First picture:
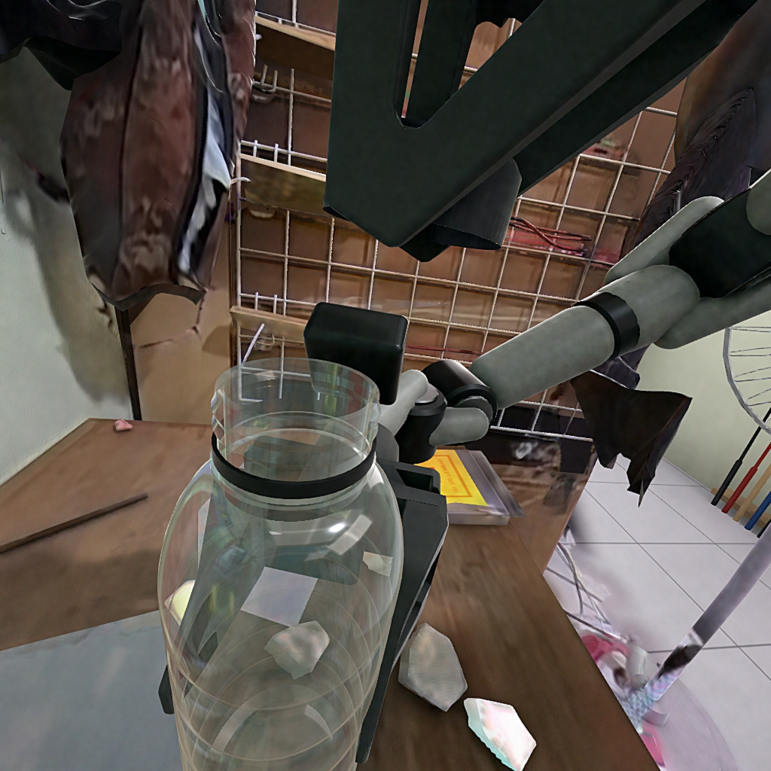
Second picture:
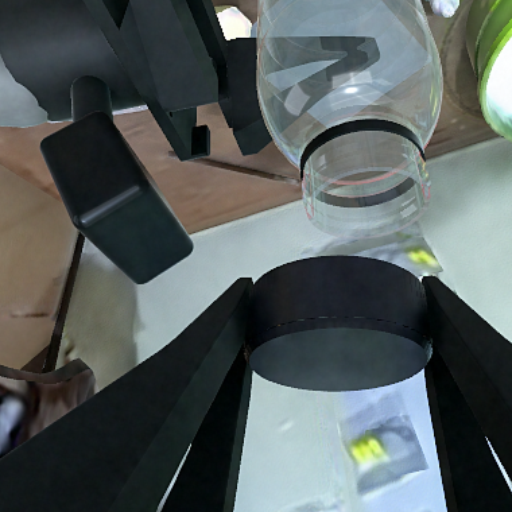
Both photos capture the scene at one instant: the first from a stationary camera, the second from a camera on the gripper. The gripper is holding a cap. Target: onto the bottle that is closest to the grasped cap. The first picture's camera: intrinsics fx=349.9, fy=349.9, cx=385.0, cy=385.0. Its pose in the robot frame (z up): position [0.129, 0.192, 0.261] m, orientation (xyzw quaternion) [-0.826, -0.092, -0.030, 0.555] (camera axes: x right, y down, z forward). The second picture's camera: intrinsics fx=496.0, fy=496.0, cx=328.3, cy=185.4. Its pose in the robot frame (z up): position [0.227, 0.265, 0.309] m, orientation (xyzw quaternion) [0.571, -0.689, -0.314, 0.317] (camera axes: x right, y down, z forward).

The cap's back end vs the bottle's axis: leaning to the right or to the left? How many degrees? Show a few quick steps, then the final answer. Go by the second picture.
Leading end at [337, 300]
10 mm back along its center line: [337, 345]
If it were straight, that would be at [341, 345]
The difference has a component of 3.2 px to the left
At about 4.79 px/mm, that's 3.2 / 4.79 = 0.7 mm
Its back end leans asin(0.7 / 10) = 4° that way, so its leading end points to the right
So: Left, 4°
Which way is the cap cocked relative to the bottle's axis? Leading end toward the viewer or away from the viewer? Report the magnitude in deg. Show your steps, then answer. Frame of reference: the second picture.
If it were straight, the cap would be seen about 66° from end-on
It's seen about 64° from end-on
Its back end leans 66 - 64 = 2° toward the viewer, so its leading end points away from the viewer
So: Away, 2°
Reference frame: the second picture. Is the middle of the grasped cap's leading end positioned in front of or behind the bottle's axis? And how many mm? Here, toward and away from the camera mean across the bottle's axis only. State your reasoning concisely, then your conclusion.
The second picture: leading end at [337, 300], bottle at [368, 206]
The first picture: leading end at [412, 230], bottle at [302, 384]
Let g be the gap along the axis, d the offset away from the second picture's camera, and s the offset to the right in the second picture
s ≈ -10.8 mm
In the second picture it looks 19.5 mm out along the axis: 0.83 g + 0.56 d + 0.02 s = 19.5
In the first picture it looks 21.0 mm across the axis (right is positive): -0.94 d - 0.34 s = 21.0
Solving: g = 36.2 mm, d = -18.4 mm
So: In front, 18.4 mm
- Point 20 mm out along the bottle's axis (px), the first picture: [307, 297]
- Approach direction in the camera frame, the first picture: [-0.15, 0.91, 0.38]
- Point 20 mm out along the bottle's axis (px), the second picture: [377, 267]
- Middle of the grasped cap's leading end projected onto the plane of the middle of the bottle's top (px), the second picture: [324, 173]
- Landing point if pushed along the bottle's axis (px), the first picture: [386, 383]
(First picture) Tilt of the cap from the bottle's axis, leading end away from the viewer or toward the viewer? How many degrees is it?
Toward, 3°
